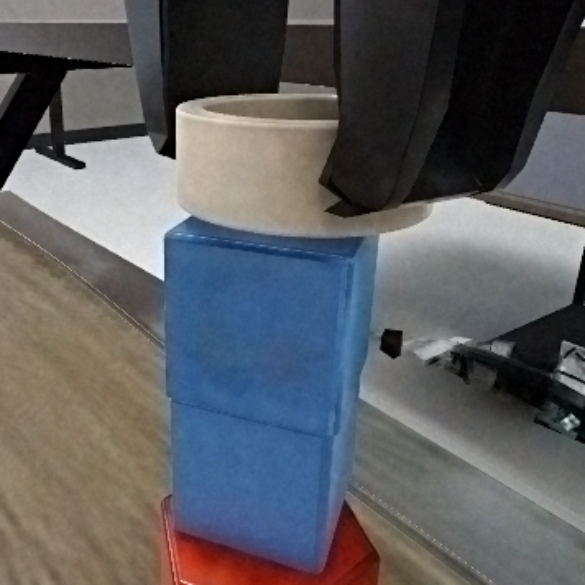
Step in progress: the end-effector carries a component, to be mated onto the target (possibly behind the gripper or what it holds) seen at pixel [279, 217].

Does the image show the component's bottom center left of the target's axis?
No
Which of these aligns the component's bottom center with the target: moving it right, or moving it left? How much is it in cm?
Left, 0.3 cm
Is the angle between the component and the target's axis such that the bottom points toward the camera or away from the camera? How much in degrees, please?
Toward, 1 degree
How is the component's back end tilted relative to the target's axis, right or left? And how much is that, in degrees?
0 degrees
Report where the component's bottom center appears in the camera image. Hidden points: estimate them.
(300, 200)
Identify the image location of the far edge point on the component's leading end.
(300, 174)
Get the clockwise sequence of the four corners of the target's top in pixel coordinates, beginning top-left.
(160, 232), (227, 187), (384, 204), (354, 258)
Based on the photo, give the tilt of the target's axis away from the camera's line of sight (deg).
73 degrees
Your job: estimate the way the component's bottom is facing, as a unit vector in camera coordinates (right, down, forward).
[0.00, 0.95, 0.32]
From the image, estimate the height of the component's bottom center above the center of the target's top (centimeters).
0.3 cm
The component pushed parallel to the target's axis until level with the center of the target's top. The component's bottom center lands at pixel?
(299, 217)
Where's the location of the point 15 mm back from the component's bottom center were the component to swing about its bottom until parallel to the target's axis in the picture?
(305, 108)
